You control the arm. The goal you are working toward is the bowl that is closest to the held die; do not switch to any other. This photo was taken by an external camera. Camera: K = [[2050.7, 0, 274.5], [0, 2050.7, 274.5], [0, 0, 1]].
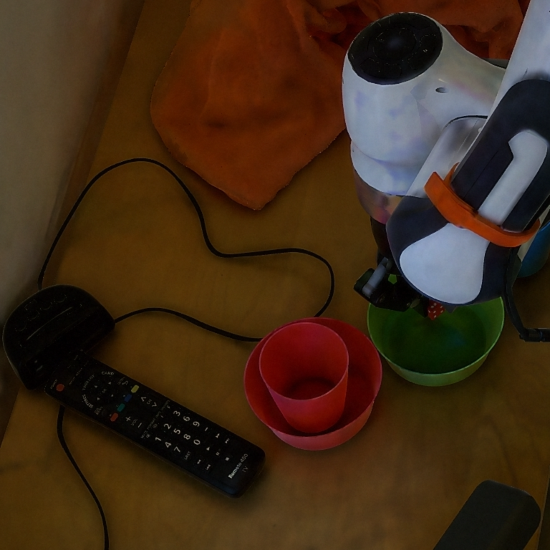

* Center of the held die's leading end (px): (433, 310)
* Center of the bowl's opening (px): (435, 315)
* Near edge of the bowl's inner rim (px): (443, 374)
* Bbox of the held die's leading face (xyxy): [422, 300, 445, 320]
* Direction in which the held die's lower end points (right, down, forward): [0.14, 0.52, 0.84]
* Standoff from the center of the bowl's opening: 7 mm
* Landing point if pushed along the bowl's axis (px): (434, 314)
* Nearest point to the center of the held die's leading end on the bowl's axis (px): (434, 311)
